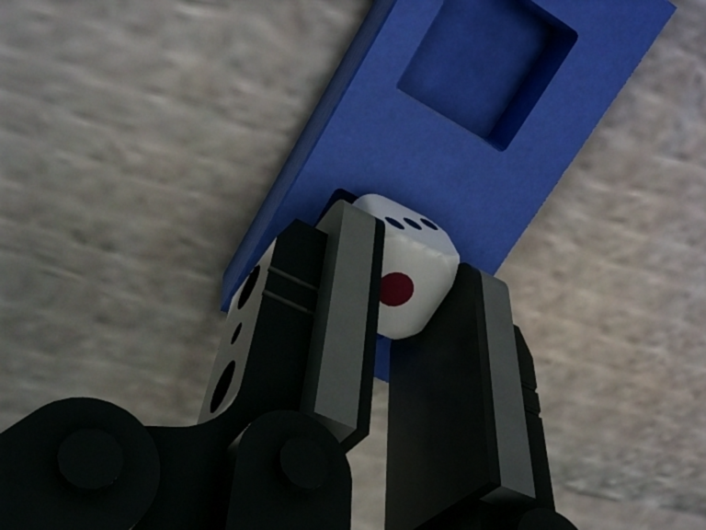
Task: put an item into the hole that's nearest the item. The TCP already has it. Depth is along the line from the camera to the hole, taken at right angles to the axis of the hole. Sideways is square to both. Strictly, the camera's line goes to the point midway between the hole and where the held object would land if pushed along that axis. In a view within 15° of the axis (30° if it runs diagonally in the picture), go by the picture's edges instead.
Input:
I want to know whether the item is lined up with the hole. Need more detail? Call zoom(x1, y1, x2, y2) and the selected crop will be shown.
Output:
zoom(230, 60, 650, 480)
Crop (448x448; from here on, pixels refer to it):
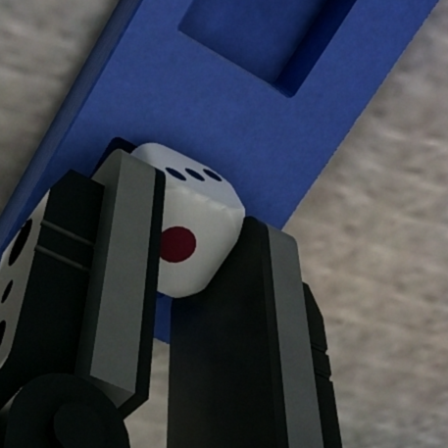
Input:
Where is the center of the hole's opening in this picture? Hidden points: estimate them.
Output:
(139, 221)
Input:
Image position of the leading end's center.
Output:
(160, 197)
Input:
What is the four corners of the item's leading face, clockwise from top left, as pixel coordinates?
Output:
(140, 132), (228, 175), (178, 256), (91, 218)
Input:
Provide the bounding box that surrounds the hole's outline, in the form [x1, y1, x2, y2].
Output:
[47, 134, 230, 300]
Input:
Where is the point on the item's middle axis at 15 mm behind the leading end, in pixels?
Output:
(174, 241)
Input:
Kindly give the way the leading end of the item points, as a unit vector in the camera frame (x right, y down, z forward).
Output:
[-0.10, -0.44, 0.89]
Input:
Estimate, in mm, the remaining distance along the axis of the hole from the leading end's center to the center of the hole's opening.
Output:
1.2 mm
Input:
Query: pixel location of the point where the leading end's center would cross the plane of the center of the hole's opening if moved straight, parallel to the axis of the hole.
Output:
(158, 194)
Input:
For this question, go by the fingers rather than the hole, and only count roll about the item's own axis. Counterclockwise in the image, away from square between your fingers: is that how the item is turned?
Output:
Yes
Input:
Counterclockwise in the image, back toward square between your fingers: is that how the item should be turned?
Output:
No
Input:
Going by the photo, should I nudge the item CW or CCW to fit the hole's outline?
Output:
Nudge it 2.0° CW.
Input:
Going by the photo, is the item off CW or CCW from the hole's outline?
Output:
It's off 2.0° CCW.
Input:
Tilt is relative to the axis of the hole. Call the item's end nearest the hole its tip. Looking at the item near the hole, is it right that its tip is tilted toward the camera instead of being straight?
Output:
Yes
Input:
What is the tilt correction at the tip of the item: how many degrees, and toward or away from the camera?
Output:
1.6° away from the camera
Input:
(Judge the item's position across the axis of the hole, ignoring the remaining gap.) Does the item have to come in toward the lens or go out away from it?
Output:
out
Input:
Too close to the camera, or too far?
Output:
Too close.
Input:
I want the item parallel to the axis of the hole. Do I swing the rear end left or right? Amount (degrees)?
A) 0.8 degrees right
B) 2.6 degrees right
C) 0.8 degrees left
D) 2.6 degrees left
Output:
B
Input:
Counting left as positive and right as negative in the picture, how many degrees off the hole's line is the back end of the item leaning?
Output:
2.6°
